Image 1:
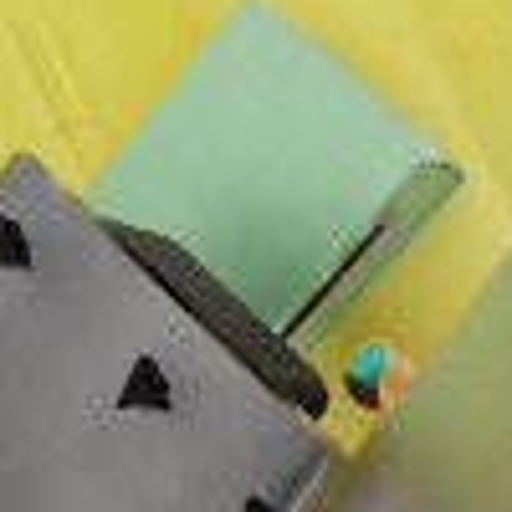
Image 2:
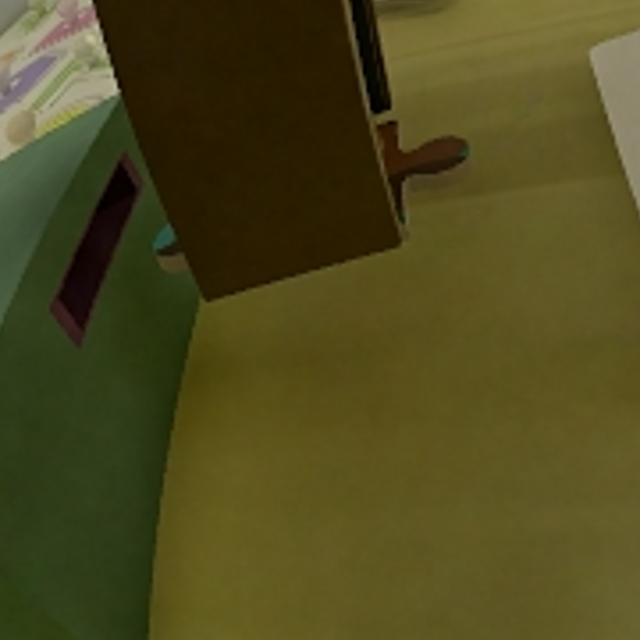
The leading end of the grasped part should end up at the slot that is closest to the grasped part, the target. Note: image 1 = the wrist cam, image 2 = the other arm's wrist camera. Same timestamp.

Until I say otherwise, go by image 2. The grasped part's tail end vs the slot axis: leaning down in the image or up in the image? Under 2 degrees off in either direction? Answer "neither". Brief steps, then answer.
Leading end at [157, 250]
50 mm back along its center line: [471, 154]
If it were straight, that would be at [457, 121]
The difference has a component of 38.0 px down in the image
At about 7.43 px/mm, that's 38.0 / 7.43 = 5.1 mm
Its tail end leans asin(5.1 / 50) = 6° that way, so its leading end points up in the image
Answer: Down
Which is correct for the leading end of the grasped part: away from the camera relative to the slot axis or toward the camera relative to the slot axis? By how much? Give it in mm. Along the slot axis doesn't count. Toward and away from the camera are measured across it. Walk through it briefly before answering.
Image 2: leading end at [157, 250], slot at [101, 238]
Image 1: leading end at [352, 355], slot at [306, 310]
Let g be the gap along the axis, d the offset away from image 2's camera, and s the offset downward in image 2
s ≈ 5.0 mm
In image 2 it looks 7.4 mm out along the axis: 0.83 g + 0.55 d - 0.01 s = 7.4
In image 1 it looks -0.1 mm across the axis (down is positive): -0.98 d + 0.19 s = -0.1
Solving: g = 8.3 mm, d = 1.1 mm
Answer: 1.1 mm away
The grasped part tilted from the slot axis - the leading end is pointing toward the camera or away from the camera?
Toward
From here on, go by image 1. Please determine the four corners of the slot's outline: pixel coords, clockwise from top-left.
[377, 224], [387, 226], [240, 391], [225, 395]
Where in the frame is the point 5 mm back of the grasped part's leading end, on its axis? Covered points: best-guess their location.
[380, 376]
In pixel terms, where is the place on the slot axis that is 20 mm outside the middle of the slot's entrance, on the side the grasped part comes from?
[408, 410]
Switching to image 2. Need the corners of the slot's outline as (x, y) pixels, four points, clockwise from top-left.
[121, 160], [138, 191], [82, 332], [57, 297]
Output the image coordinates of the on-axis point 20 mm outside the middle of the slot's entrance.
[203, 187]
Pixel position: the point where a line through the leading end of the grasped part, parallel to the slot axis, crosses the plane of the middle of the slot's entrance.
[116, 271]
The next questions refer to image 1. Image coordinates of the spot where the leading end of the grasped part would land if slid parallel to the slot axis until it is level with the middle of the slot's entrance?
[311, 315]
